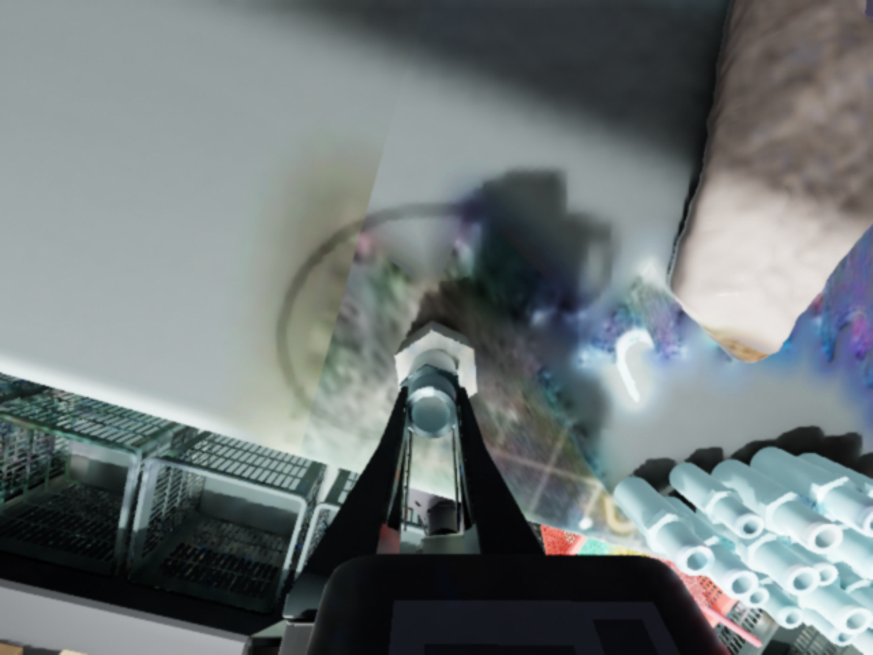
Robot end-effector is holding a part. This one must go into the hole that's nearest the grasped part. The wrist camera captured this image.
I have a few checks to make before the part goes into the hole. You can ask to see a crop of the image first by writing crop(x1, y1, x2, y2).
crop(350, 300, 490, 440)
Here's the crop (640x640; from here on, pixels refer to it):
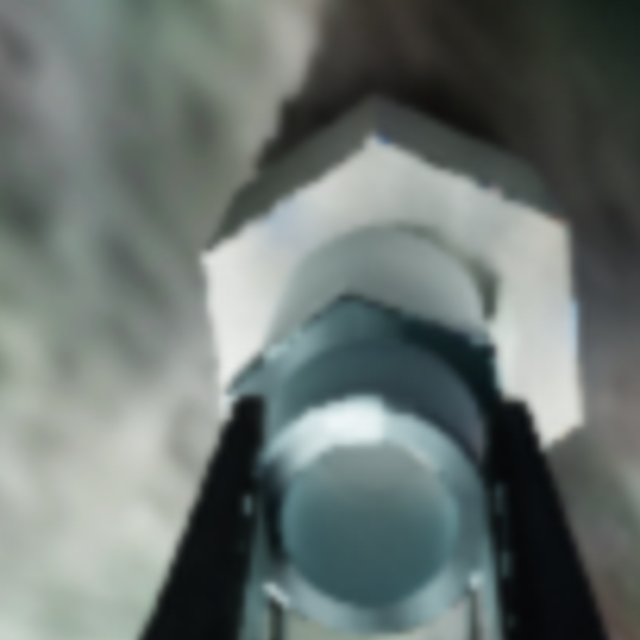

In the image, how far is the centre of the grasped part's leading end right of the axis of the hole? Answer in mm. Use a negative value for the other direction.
-3

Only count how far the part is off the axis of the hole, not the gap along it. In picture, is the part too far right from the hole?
No
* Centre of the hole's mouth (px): [395, 340]
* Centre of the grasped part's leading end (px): [378, 331]
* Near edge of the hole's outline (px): [390, 221]
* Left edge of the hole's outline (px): [273, 346]
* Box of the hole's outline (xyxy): [273, 222, 516, 455]
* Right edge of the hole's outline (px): [517, 335]
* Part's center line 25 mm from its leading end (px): [375, 392]

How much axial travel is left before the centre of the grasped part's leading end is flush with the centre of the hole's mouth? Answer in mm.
Hard to tell from this far: probably 0 to 4 mm. A closer look would help.
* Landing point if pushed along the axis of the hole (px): [378, 330]
